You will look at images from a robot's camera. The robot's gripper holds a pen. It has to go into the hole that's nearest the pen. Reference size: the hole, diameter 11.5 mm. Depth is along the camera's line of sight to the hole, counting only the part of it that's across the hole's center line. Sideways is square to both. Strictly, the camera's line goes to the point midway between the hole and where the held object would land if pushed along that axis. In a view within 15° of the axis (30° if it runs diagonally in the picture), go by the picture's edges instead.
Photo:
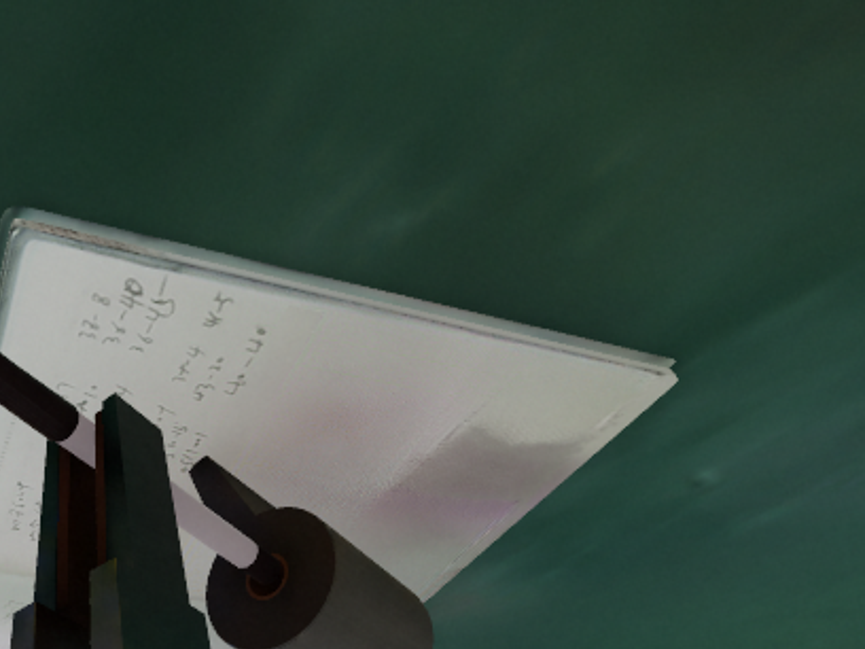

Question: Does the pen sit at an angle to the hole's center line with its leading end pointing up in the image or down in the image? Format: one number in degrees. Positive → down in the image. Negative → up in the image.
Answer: +1
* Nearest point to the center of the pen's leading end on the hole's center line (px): (266, 576)
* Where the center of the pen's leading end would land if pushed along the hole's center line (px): (270, 572)
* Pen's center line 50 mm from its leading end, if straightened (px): (149, 490)
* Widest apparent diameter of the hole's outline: 42 px
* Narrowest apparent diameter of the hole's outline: 32 px
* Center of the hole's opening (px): (266, 576)
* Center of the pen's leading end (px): (269, 571)
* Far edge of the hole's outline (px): (253, 567)
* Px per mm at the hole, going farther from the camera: 2.8
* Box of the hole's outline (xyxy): [249, 557, 284, 596]
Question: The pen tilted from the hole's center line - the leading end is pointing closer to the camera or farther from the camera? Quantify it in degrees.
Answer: Farther, 1°
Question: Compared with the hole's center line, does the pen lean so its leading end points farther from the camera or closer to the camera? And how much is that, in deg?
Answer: Farther, 1°
